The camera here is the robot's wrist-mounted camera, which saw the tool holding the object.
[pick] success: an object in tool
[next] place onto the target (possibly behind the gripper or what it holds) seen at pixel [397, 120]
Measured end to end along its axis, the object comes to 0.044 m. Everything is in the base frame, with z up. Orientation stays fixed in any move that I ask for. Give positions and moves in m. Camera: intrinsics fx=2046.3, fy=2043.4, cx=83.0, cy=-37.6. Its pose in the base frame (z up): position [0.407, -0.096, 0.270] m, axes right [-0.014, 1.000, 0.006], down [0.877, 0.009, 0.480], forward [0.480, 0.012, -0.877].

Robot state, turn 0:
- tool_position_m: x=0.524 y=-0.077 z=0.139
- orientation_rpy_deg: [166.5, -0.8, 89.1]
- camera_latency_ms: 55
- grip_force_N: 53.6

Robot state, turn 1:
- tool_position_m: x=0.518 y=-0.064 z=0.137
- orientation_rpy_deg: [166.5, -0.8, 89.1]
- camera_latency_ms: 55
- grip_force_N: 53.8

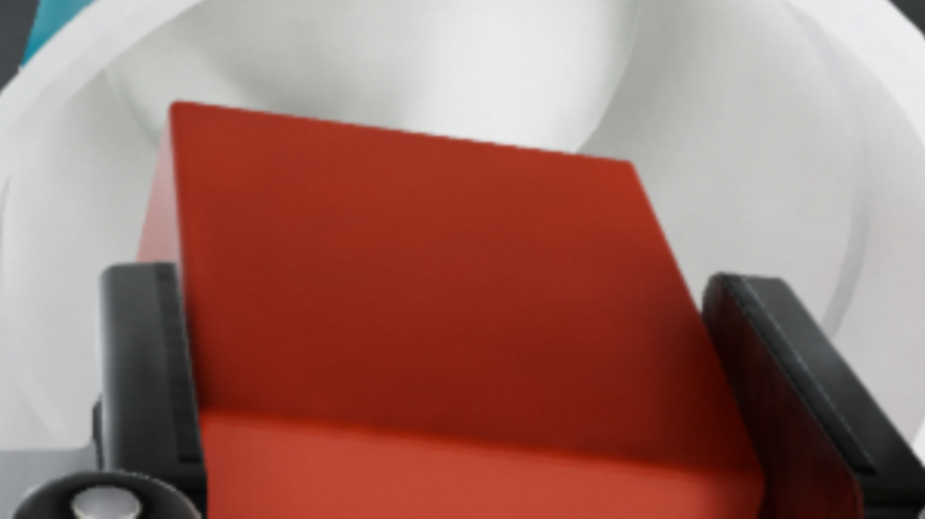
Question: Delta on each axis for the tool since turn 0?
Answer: x=-0.006 y=0.013 z=-0.002
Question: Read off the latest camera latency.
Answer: 55 ms
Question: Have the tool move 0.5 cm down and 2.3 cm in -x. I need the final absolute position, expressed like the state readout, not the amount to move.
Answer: x=0.495 y=-0.064 z=0.132
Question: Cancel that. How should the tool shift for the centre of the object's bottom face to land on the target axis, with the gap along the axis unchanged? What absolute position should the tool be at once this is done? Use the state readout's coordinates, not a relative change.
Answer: x=0.516 y=-0.055 z=0.137
